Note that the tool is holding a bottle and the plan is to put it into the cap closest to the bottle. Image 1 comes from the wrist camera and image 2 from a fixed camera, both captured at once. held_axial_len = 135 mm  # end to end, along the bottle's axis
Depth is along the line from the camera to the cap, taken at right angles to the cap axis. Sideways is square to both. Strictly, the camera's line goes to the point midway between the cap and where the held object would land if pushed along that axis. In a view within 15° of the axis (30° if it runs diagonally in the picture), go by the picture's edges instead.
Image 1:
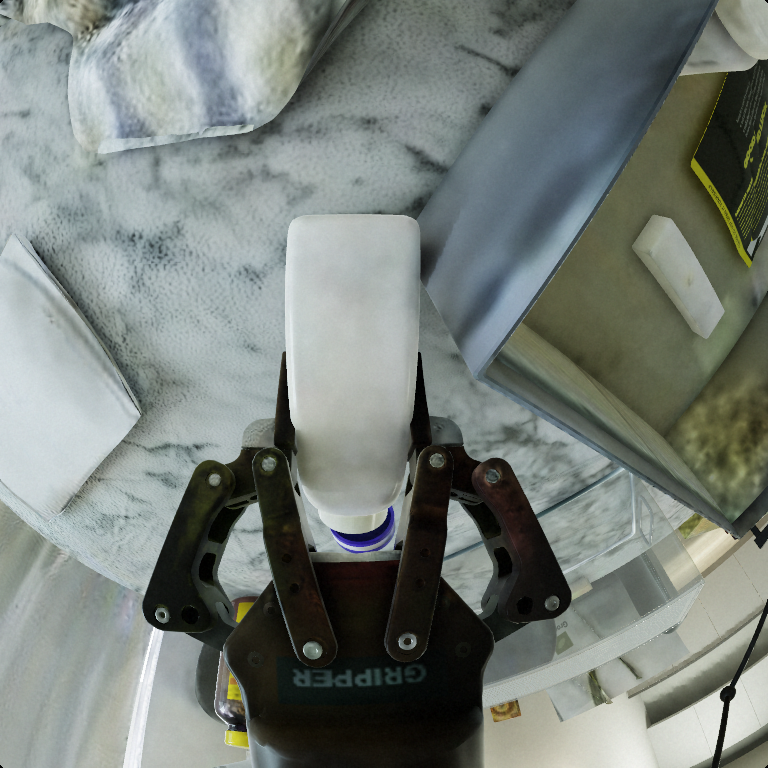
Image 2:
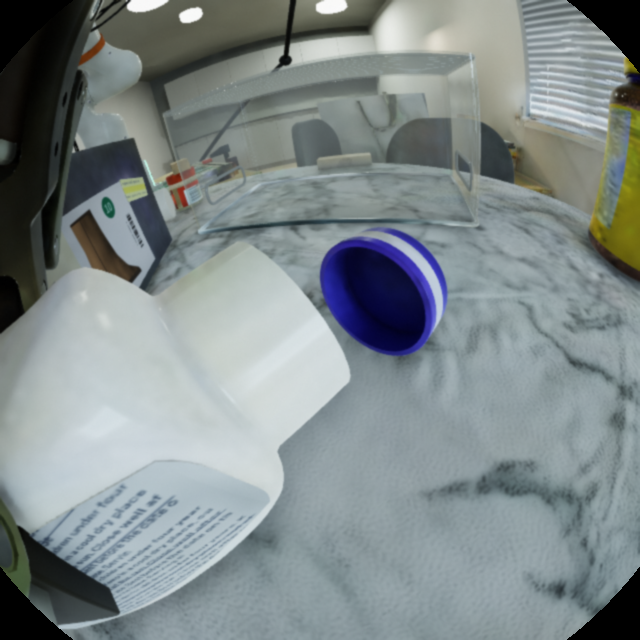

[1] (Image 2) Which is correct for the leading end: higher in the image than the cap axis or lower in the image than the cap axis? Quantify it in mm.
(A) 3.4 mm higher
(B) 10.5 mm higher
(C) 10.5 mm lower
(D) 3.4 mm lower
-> B
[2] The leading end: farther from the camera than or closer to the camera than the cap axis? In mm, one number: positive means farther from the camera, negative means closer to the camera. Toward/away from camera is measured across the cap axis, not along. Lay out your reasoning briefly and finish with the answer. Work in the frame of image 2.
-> Image 2: leading end at x=286, y=316, cap at x=371, y=302
Image 1: leading end at x=352, y=509, cap at x=360, y=516
Let g be the gap along the axis, d the offset away from image 2's camera, and s the offset downward in image 2
s ≈ -10.5 mm
In image 2 it looks 13.7 mm out along the axis: 0.73 g + 0.68 d + 0.06 s = 13.7
In image 1 it looks -2.9 mm across the axis (right is positive): 0.77 d - 0.64 s = -2.9
Solving: g = 31.3 mm, d = -12.5 mm
=> -12.5
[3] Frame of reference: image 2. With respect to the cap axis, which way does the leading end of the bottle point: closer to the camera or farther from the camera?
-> closer
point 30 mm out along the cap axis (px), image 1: x=352, y=485
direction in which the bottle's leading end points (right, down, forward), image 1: [-0.04, 0.91, 0.41]
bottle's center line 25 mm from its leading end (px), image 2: x=188, y=397
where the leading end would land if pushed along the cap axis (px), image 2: x=370, y=253
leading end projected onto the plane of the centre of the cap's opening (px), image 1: x=362, y=539
